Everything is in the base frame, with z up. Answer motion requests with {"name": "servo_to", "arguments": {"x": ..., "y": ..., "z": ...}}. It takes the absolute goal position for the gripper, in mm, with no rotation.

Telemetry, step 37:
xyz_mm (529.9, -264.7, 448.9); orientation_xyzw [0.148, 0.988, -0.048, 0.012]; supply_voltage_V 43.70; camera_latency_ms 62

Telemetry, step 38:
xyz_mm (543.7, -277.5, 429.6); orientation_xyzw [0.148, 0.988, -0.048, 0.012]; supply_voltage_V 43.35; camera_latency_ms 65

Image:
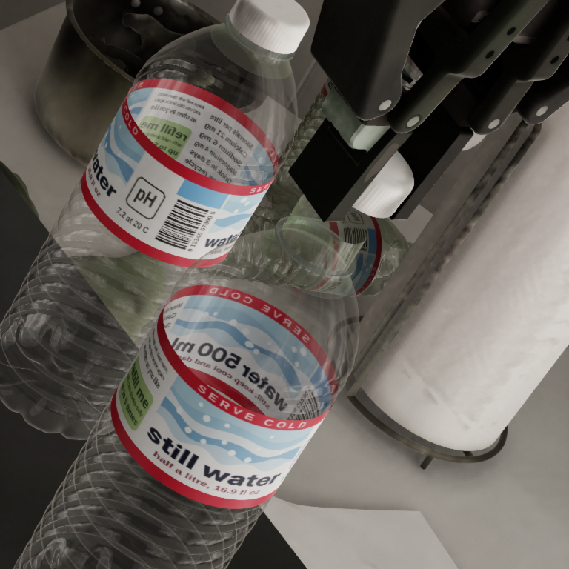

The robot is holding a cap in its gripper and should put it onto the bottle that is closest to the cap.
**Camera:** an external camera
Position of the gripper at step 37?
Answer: (529.9, -264.7, 448.9)

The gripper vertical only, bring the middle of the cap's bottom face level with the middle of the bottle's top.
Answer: {"name": "servo_to", "arguments": {"x": 543.7, "y": -277.5, "z": 406.3}}
